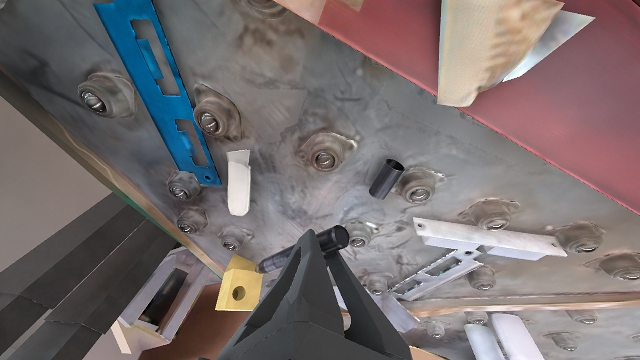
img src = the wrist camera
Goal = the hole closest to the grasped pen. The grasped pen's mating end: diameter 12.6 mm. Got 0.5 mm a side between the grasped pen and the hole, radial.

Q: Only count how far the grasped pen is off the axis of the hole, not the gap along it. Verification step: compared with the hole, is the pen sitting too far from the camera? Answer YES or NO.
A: YES

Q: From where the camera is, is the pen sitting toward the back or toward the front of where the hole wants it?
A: back
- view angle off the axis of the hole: 18°
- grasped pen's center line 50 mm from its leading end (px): (276, 262)
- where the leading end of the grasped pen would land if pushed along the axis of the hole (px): (250, 272)
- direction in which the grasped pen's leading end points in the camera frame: [-0.58, 0.45, 0.68]
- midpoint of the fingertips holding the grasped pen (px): (315, 239)
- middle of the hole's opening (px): (239, 293)
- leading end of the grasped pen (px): (255, 270)

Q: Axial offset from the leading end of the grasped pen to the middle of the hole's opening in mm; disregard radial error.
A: Hard to tell at this size: probably 9 to 36 mm. A closer look would settle it.

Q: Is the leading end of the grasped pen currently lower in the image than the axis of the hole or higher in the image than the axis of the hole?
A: higher

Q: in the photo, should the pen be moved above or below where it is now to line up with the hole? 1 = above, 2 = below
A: 2
